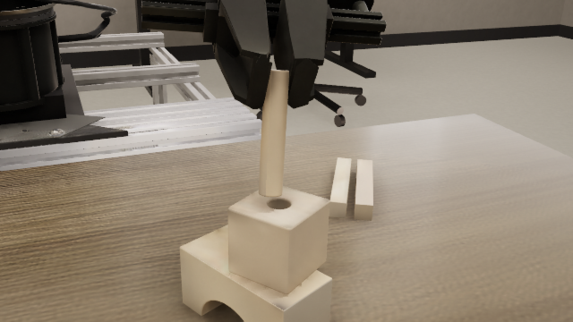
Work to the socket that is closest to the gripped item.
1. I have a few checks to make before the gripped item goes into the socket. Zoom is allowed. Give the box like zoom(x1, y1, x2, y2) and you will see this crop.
zoom(200, 110, 350, 260)
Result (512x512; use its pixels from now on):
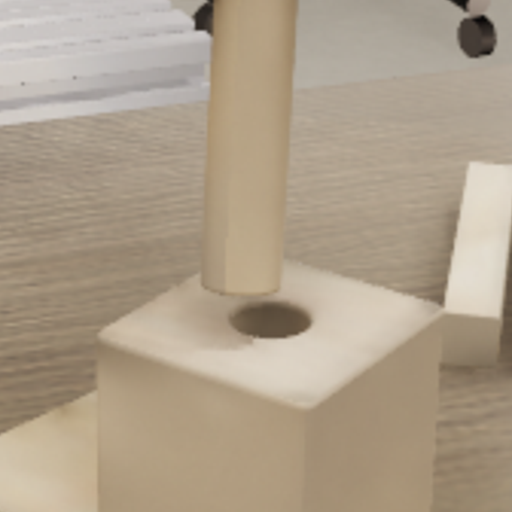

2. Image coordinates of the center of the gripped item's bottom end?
(240, 288)

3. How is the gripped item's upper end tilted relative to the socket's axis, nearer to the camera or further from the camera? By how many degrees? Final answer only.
13.2° further

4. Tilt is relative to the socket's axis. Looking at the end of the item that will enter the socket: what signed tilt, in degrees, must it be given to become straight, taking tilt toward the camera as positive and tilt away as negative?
-13.2°

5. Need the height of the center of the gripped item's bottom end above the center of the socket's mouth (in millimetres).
6

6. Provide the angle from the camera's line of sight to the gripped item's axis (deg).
76.7

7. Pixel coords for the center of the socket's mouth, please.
(270, 317)

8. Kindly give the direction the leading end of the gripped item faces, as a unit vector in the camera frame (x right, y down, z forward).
[-0.06, 0.98, 0.17]

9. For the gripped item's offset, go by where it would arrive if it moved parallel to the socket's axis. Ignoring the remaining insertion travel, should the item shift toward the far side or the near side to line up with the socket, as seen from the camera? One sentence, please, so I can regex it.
It should shift toward the far side.

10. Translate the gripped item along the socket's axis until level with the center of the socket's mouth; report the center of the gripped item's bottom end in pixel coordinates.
(239, 331)

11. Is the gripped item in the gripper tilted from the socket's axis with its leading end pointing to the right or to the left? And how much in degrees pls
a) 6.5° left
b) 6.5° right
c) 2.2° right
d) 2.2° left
d

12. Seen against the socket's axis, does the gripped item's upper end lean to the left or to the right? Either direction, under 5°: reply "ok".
ok
